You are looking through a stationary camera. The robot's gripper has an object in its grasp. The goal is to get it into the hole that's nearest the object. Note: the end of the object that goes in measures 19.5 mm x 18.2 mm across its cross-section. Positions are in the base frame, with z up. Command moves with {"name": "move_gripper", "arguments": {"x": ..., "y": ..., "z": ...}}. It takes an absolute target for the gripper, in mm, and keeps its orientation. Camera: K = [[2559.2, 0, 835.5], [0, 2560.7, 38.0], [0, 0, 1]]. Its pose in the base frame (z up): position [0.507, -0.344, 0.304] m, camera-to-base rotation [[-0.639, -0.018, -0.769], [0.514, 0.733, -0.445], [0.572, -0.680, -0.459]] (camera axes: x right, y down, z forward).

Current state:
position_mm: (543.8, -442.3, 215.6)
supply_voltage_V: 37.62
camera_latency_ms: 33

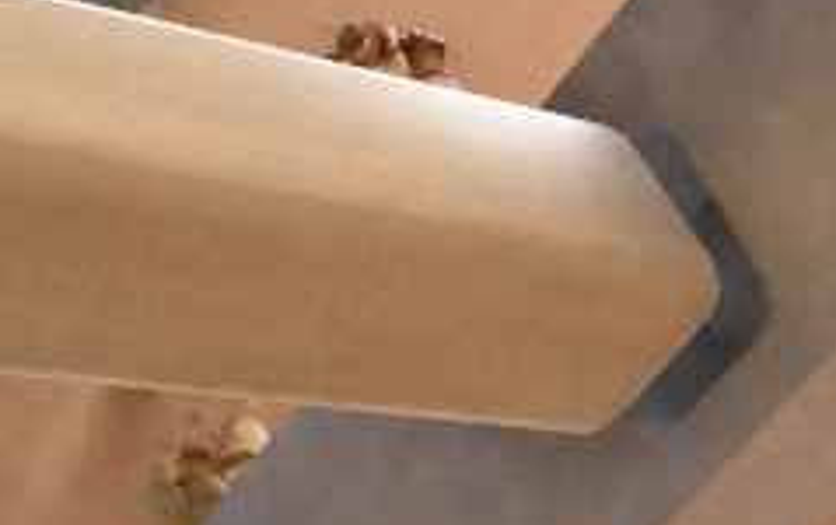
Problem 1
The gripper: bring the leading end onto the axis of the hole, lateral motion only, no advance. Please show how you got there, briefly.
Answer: Now at (543.8, -442.3, 215.6)
Move by (0.0, 0.2, -0.2)
x: 543.8 + 0.0 = 543.8
y: -442.3 + 0.2 = -442.1
z: 215.6 - 0.2 = 215.4
Final answer: {"name": "move_gripper", "arguments": {"x": 543.8, "y": -442.1, "z": 215.4}}

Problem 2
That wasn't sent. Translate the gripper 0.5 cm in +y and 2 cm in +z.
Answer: {"name": "move_gripper", "arguments": {"x": 543.8, "y": -437.3, "z": 235.6}}
